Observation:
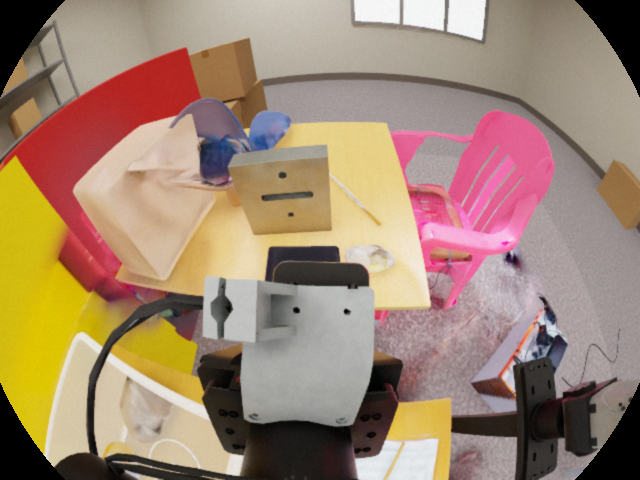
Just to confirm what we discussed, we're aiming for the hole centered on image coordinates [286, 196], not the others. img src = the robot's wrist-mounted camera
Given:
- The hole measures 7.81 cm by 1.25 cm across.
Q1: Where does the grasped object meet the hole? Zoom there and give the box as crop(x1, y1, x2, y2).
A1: crop(210, 130, 390, 310)
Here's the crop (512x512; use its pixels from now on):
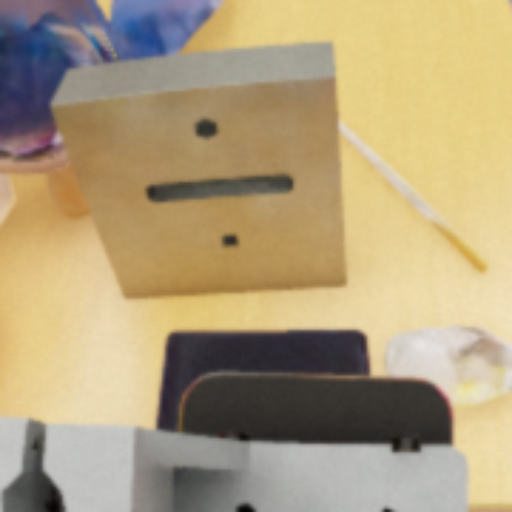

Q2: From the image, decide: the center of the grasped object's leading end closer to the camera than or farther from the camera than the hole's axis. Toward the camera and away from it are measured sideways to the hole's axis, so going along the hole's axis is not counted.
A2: Closer

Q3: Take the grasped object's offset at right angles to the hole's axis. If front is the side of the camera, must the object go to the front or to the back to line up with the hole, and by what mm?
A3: To the back, 30 mm.

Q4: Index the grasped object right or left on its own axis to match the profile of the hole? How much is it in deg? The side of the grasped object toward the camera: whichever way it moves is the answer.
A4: Left, 5 degrees

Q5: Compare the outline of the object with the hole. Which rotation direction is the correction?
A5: Counterclockwise

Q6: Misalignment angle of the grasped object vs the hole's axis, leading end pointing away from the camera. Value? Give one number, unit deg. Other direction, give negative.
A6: 0

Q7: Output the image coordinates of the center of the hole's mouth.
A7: (218, 188)

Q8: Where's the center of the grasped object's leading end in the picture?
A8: (266, 334)

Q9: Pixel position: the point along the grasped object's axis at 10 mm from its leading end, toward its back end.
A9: (266, 355)

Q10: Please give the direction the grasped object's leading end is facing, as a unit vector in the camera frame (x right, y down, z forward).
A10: [-0.03, -0.77, 0.63]

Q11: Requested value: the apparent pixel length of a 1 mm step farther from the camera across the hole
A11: 1.4

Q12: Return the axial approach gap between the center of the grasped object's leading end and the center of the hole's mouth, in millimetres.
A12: 116 mm

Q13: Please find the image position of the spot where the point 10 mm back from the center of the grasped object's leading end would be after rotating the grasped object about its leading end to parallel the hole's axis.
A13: (265, 355)

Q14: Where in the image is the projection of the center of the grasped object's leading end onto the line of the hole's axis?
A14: (195, 373)

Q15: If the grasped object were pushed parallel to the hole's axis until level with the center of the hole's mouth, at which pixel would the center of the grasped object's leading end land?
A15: (275, 147)
